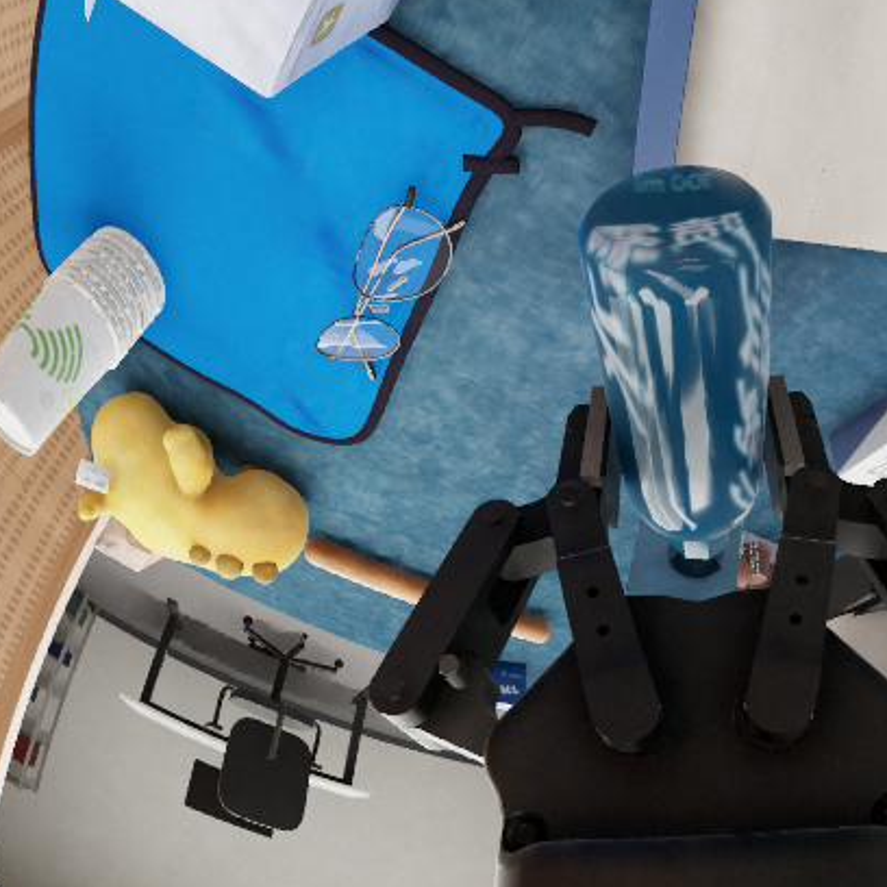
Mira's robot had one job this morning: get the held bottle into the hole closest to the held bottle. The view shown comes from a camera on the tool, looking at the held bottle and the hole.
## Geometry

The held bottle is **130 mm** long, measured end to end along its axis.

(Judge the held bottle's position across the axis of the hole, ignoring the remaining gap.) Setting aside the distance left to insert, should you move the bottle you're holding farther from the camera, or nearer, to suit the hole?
Farther

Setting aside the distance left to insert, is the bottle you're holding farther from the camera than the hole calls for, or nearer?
Nearer

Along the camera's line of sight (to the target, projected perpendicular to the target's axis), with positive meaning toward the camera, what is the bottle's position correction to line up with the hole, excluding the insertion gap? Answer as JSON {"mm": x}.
{"mm": -3.4}

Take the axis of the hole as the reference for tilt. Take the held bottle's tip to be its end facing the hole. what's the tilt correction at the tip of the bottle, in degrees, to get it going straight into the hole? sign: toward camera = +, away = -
+1.9°

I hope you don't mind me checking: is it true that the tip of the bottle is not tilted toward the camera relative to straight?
Yes

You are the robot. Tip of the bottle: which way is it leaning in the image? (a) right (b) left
a

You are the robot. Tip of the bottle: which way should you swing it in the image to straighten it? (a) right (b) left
b
